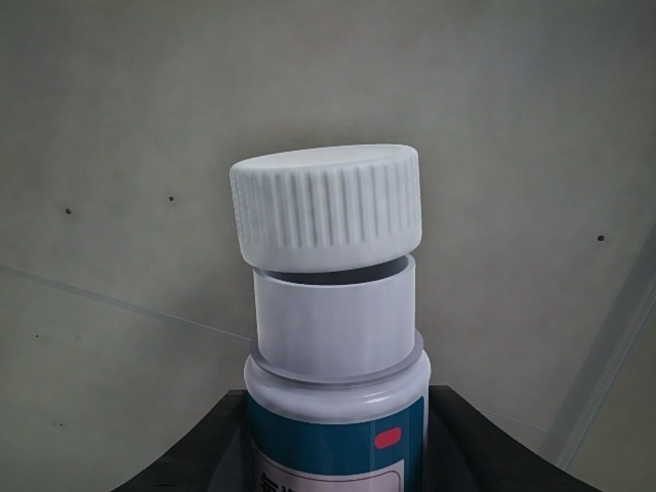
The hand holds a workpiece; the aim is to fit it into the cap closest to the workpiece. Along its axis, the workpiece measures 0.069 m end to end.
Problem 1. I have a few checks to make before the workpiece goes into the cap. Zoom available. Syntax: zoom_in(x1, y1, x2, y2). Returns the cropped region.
zoom_in(130, 102, 520, 492)
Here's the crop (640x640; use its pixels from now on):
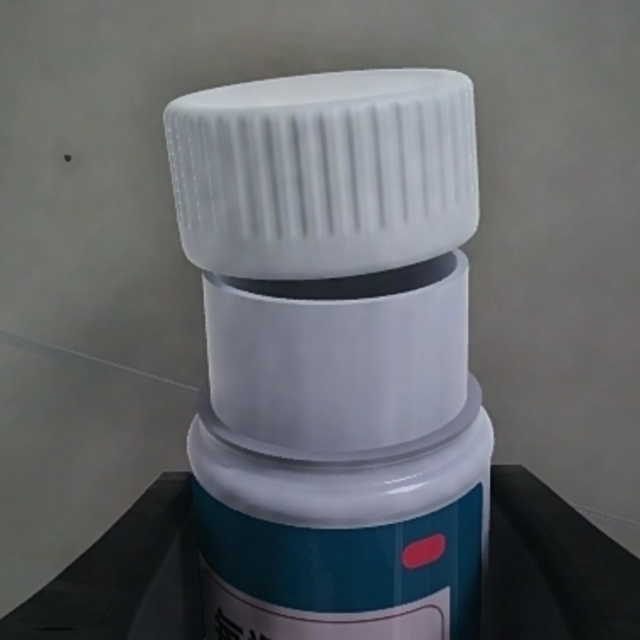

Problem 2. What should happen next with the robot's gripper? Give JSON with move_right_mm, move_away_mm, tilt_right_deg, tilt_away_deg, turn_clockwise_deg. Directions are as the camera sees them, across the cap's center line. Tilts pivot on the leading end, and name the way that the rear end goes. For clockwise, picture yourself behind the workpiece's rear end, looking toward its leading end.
{"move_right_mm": -0.2, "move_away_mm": 5.1, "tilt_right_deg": 4, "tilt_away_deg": 1, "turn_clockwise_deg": 0}

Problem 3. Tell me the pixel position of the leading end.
(334, 260)

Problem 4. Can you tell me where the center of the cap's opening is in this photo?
(330, 233)

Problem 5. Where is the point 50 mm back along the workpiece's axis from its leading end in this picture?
(345, 625)

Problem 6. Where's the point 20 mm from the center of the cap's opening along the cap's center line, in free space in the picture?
(345, 382)

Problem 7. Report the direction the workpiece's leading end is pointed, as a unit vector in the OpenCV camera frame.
[-0.03, -0.97, -0.25]

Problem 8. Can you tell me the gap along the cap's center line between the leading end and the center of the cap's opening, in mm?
2.0 mm

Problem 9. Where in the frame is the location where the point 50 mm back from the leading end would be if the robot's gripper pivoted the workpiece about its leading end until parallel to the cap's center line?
(369, 620)

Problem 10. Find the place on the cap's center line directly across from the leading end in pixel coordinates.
(332, 248)

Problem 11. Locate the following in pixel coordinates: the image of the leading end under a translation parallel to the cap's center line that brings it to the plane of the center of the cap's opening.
(333, 244)
